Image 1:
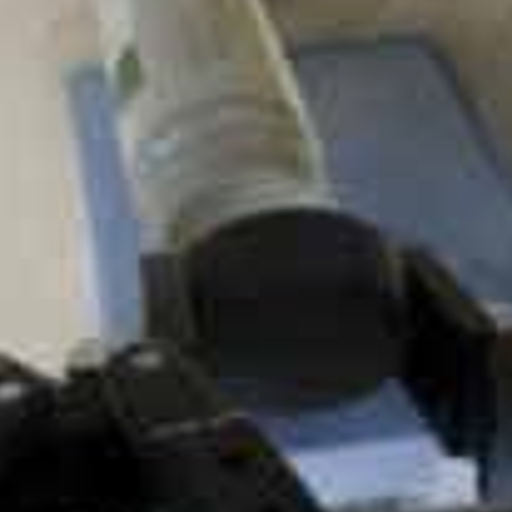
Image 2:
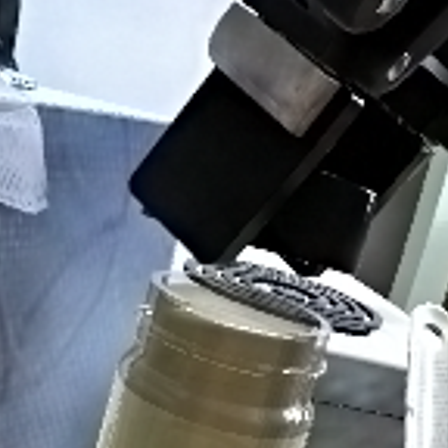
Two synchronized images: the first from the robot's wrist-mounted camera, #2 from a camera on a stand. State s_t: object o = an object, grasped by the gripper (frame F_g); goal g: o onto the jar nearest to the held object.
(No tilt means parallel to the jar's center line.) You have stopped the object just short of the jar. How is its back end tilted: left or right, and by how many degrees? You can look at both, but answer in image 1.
Left, 6.8°
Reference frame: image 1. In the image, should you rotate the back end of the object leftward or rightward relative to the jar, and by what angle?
Rightward, 6.8°
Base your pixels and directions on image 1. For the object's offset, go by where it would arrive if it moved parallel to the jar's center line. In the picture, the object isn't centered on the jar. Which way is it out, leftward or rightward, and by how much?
Rightward, 4.5 mm
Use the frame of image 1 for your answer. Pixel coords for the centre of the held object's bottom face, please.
[283, 284]
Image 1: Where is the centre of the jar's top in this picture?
[244, 242]
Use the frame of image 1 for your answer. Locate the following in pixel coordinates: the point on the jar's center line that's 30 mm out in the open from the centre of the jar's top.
[283, 370]
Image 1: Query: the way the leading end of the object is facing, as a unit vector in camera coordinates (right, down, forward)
[-0.02, -0.74, 0.68]
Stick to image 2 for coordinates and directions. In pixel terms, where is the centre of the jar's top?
[242, 300]
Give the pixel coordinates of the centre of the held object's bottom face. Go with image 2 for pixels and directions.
[248, 244]
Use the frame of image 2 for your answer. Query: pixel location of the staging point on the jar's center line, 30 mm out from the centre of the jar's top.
[283, 150]
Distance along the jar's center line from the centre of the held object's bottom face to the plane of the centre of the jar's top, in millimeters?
11.6 mm
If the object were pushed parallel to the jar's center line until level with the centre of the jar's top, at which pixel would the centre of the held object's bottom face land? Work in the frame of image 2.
[232, 302]
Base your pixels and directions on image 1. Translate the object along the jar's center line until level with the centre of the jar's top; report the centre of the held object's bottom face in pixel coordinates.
[268, 238]
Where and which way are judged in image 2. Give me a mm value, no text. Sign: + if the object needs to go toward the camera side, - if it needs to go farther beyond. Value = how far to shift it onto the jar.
-4.3
